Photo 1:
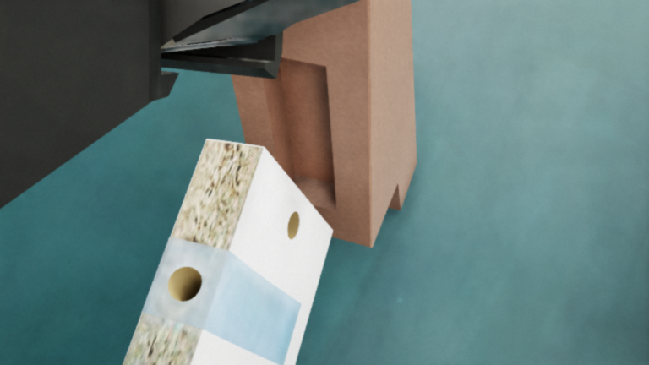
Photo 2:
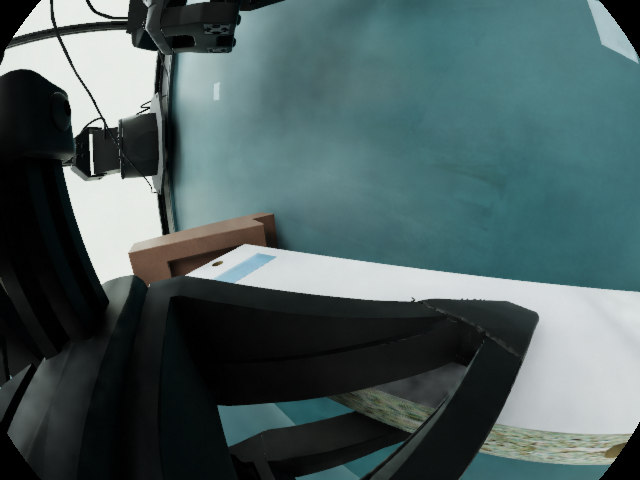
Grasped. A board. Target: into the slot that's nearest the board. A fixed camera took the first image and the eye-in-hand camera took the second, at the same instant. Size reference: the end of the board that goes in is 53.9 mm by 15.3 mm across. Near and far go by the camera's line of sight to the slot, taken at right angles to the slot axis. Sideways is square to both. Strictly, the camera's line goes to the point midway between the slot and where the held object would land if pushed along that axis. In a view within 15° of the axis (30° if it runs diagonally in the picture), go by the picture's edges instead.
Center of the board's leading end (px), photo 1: (277, 189)
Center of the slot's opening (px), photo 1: (301, 140)
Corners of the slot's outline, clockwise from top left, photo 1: (258, 52), (326, 66), (336, 211), (282, 197)
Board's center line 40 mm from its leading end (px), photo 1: (229, 339)
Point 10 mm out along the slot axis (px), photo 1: (287, 165)
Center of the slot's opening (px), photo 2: (209, 264)
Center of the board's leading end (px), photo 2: (215, 272)
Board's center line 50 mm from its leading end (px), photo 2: (264, 291)
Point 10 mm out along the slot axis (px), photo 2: (211, 269)
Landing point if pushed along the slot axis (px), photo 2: (210, 264)
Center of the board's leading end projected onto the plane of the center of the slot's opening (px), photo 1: (302, 142)

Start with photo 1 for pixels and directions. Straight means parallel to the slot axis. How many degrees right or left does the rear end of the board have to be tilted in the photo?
10° left.

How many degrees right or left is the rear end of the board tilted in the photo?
10° right.

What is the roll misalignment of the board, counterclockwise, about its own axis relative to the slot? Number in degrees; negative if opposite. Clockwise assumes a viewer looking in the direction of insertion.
+8

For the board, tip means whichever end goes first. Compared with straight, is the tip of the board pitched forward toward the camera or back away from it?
The tip is pitched forward toward the camera.

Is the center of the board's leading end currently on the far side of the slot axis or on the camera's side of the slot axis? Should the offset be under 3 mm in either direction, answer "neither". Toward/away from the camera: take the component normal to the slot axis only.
neither

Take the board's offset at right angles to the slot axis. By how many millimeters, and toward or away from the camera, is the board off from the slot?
1 mm away from the camera.
